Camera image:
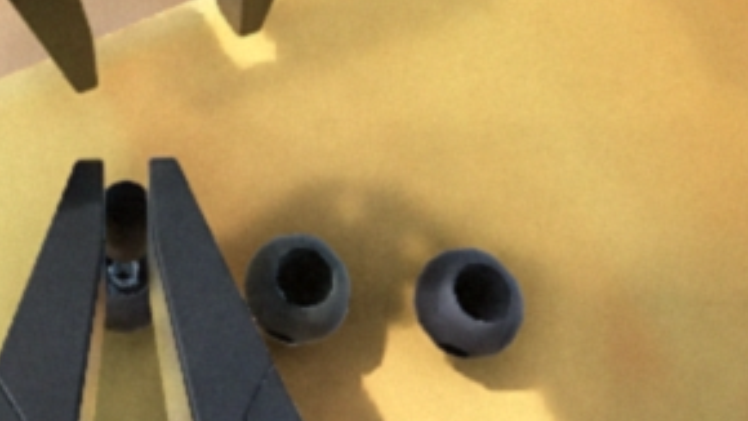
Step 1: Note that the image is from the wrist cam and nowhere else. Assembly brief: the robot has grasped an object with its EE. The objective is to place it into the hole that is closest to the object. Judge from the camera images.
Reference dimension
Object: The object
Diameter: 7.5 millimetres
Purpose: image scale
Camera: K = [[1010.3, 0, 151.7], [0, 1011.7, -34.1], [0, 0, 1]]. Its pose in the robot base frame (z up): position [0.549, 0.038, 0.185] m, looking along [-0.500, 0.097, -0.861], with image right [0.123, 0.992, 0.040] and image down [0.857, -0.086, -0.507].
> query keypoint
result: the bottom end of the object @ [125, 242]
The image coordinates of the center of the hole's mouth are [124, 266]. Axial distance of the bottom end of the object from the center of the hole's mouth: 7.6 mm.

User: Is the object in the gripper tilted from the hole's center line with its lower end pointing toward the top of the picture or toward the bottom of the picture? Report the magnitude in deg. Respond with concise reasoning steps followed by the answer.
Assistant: Lower end at [125, 242]
10 mm back along its center line: [125, 210]
If it were straight, that would be at [126, 223]
The difference has a component of 13.7 px toward the top of the picture
At about 6.64 px/mm, that's 13.7 / 6.64 = 2.1 mm
Its top leans asin(2.1 / 10) = 12° that way, so its lower end points toward the bottom of the picture
So: down, 12°
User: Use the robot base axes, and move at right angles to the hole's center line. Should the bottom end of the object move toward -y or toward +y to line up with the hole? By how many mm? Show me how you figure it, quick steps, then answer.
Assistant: Move to the right ≈ 0.0 mm, along [0.12, 0.99, 0.00]
Move toward the bottom of the picture ≈ 1.8 mm, along [0.99, -0.12, 0.00]
y: 0.0 × 0.99 + 1.8 × -0.12 = -0.2 mm
So: -y, 0.2 mm
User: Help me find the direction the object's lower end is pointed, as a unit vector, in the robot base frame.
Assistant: [0.21, -0.01, -0.98]
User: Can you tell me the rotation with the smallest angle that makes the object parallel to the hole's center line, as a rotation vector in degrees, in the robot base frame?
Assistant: [1, 12, 0]
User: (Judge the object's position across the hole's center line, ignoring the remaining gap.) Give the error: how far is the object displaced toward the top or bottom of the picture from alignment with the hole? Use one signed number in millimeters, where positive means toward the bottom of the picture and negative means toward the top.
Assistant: -1.8 mm
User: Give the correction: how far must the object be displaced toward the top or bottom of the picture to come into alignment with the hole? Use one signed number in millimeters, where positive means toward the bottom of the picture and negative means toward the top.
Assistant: +1.8 mm
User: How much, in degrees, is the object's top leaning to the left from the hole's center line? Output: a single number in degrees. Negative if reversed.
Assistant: 1
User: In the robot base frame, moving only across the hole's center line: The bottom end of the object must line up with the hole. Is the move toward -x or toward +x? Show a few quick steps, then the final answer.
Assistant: Move to the right ≈ 0.0 mm, along [0.12, 0.99, 0.00]
Move toward the bottom of the picture ≈ 1.8 mm, along [0.99, -0.12, 0.00]
x: 0.0 × 0.12 + 1.8 × 0.99 = 1.8 mm
So: +x
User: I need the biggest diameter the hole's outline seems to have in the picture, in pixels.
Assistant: 57 px
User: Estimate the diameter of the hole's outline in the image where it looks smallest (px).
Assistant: 56 px
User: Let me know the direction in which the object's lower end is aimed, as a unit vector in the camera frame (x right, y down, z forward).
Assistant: [-0.02, 0.67, 0.74]
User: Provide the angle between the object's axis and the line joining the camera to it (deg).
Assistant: 27°
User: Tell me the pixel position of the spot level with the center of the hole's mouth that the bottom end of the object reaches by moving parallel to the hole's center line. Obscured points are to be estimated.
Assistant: [124, 254]
